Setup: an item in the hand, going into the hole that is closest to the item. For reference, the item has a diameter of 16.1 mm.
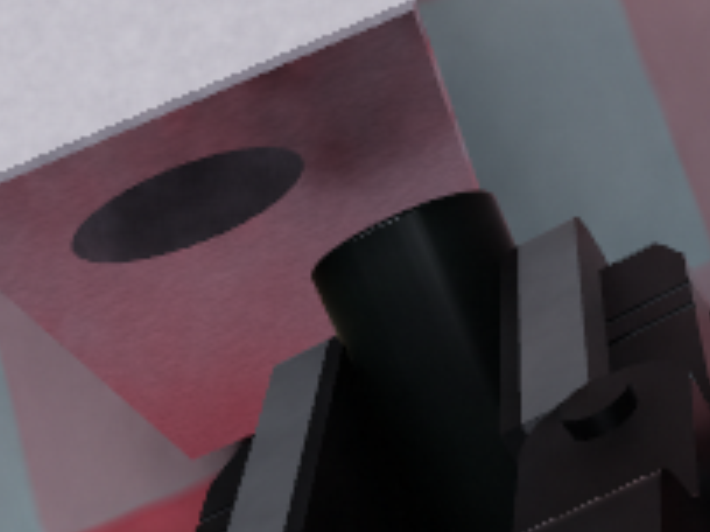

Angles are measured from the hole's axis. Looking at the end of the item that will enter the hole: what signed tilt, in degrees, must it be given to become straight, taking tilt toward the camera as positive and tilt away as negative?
-4°
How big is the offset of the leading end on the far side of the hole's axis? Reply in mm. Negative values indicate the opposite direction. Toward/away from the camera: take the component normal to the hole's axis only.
+8
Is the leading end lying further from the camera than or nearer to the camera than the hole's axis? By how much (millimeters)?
further, 8 mm
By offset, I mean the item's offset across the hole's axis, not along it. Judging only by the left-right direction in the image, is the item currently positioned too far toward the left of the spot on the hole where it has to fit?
No
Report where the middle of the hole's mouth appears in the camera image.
(189, 206)
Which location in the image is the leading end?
(402, 233)
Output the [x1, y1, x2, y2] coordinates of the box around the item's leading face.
[309, 187, 494, 278]
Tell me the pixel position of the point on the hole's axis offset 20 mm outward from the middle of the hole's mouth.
(276, 446)
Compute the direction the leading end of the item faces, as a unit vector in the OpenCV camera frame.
[-0.40, -0.85, 0.35]
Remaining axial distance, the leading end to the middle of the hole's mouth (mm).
6 mm
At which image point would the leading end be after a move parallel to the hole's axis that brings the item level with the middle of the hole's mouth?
(374, 164)
